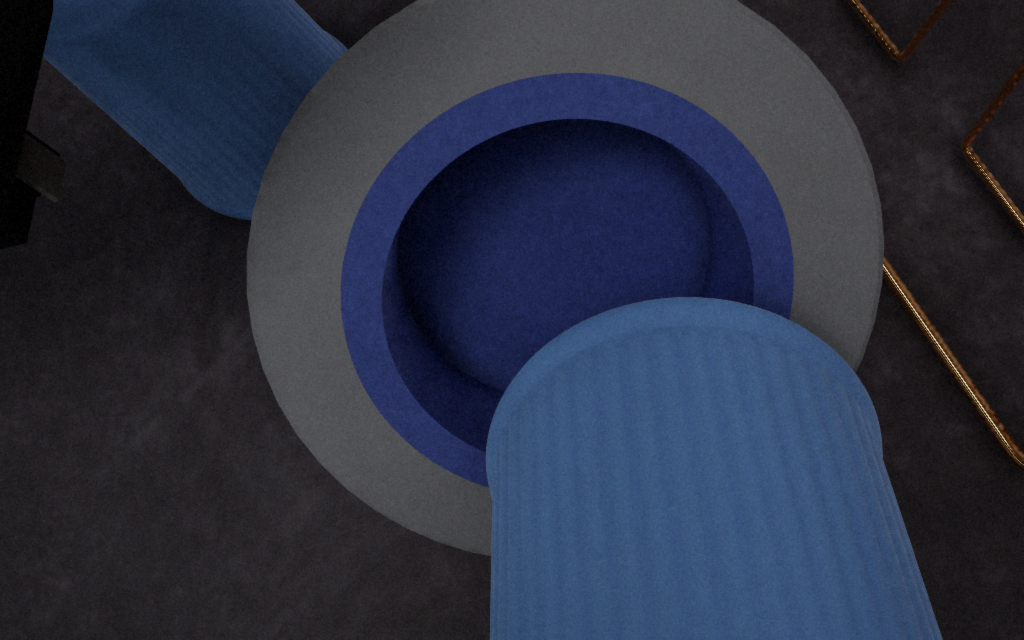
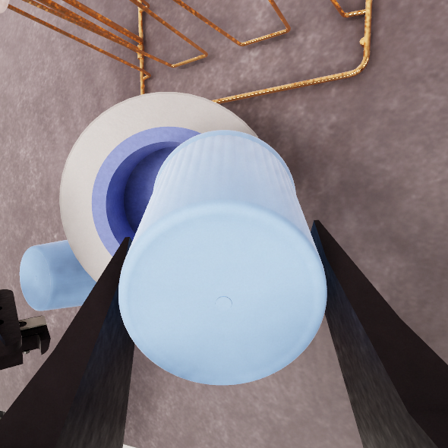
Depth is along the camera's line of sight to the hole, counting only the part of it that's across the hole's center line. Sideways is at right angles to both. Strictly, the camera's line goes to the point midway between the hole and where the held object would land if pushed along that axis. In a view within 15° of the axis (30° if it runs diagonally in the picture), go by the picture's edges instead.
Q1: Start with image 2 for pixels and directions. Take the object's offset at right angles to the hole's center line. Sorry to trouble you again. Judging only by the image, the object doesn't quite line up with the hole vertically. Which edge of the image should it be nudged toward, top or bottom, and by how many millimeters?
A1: Bottom, 5 mm
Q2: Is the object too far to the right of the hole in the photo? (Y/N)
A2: Y
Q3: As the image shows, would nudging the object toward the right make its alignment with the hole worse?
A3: Yes
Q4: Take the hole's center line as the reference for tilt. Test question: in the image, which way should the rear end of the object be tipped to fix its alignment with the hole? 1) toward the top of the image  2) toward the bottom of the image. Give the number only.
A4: 1
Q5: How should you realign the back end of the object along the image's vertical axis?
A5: Tilt it up
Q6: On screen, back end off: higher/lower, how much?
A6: Lower, 9°
